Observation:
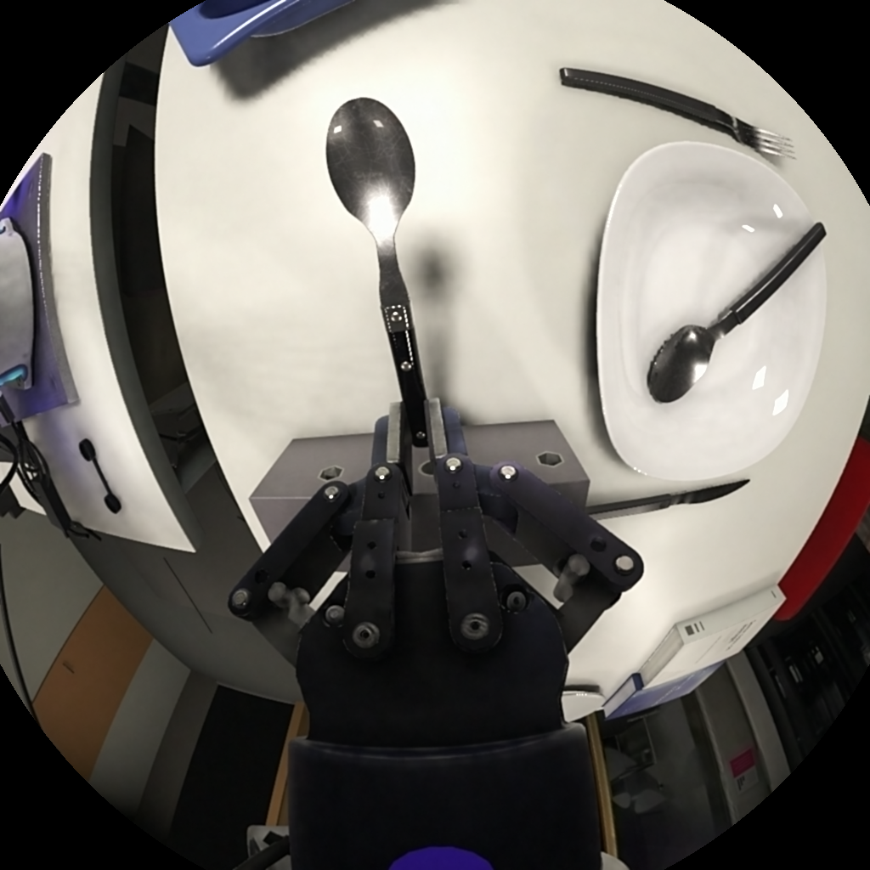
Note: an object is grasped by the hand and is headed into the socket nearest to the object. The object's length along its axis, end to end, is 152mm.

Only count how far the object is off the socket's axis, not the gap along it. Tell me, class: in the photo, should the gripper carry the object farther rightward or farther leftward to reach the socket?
It should carry it farther rightward.

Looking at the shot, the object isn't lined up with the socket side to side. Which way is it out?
Left

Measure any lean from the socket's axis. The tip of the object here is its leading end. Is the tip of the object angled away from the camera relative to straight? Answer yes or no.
yes

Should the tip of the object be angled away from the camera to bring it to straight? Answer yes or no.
no

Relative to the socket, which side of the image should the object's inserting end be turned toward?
Left

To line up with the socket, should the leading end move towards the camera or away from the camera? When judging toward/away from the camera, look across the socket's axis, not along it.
Towards
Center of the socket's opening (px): [438, 467]
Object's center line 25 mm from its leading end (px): [416, 409]
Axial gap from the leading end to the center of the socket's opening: 11.6 mm
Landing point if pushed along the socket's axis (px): [426, 465]
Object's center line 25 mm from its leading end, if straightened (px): [418, 400]
